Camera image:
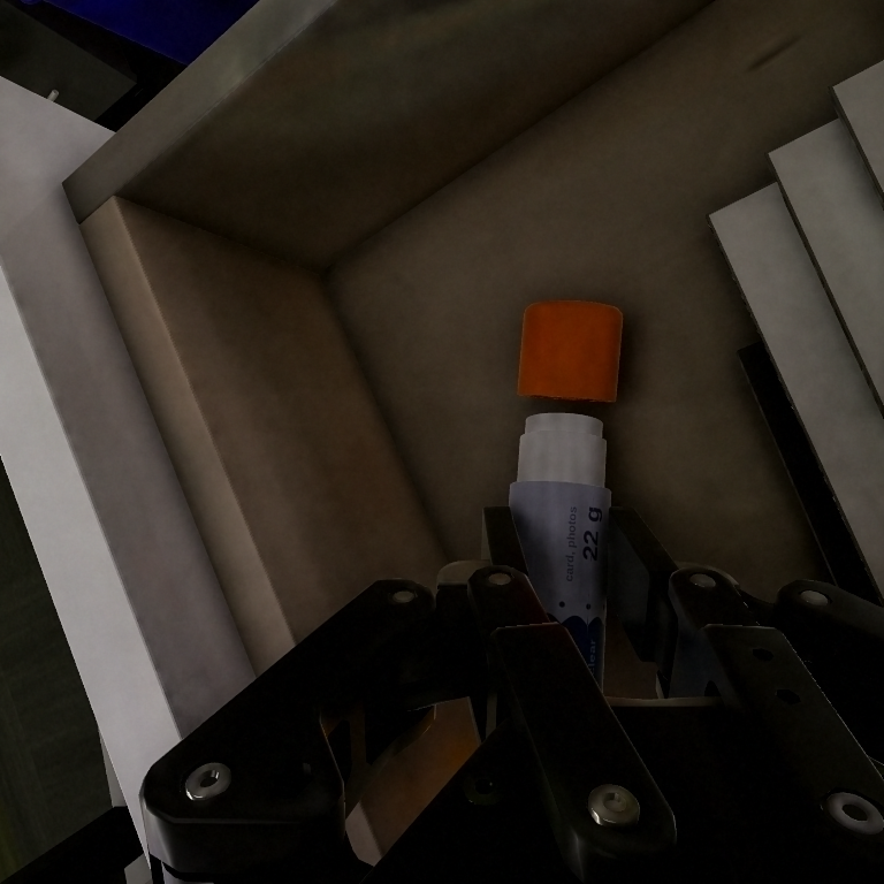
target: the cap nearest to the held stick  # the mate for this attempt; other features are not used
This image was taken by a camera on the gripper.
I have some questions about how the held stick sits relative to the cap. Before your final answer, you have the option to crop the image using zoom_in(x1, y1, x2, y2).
zoom_in(290, 300, 690, 700)
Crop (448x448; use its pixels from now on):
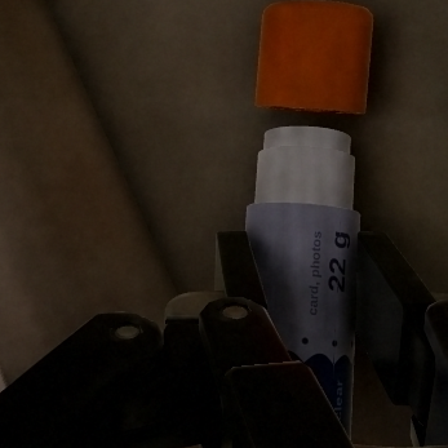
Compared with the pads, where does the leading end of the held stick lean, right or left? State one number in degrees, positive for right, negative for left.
5
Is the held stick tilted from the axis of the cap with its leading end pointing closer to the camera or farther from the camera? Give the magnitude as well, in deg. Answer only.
14° farther
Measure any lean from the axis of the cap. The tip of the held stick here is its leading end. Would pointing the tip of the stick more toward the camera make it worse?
No
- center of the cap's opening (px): (309, 110)
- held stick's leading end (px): (307, 136)
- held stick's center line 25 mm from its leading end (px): (301, 239)
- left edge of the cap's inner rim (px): (260, 106)
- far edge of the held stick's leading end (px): (306, 146)
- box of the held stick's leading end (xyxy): [264, 126, 350, 146]
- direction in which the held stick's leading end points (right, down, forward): [0.09, -0.98, 0.19]
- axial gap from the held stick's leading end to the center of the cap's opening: 6.6 mm
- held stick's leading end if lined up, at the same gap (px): (307, 136)
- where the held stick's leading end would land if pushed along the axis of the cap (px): (309, 109)
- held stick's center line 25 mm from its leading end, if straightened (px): (298, 238)
